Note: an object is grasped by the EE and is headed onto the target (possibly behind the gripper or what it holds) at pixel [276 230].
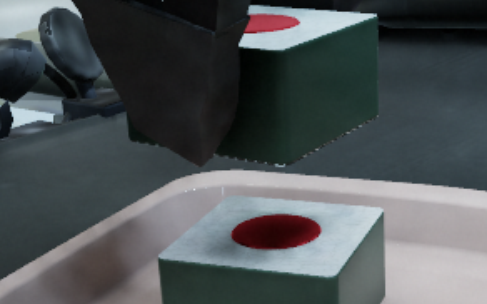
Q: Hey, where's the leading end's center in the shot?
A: (257, 129)
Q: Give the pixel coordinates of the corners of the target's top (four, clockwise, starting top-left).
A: (152, 256), (228, 192), (387, 206), (335, 276)
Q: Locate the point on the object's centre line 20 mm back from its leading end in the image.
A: (252, 29)
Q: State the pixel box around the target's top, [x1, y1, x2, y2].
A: [152, 192, 387, 276]
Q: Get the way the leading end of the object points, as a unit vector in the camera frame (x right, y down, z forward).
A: [0.03, 0.94, 0.33]
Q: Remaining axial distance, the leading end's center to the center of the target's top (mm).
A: 21.3 mm
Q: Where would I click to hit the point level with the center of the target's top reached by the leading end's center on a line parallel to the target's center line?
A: (263, 228)
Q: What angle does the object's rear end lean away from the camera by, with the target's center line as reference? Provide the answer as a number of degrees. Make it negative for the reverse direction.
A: 0
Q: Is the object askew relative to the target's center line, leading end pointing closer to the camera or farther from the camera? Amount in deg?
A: 0°
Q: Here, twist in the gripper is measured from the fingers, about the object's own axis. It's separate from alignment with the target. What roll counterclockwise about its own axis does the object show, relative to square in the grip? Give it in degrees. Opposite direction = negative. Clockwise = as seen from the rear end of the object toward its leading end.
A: -7
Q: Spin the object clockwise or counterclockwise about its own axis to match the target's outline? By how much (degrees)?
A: counterclockwise, 12°
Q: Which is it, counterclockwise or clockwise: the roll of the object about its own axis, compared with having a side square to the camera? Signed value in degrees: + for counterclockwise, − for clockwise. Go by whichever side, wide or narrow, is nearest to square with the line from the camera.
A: -35
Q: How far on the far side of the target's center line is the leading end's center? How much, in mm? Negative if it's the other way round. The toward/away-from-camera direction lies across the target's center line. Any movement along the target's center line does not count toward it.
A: +1.3
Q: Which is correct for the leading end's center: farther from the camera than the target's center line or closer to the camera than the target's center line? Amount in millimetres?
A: farther, 1.3 mm
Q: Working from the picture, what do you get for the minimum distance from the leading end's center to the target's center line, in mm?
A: 2.9 mm
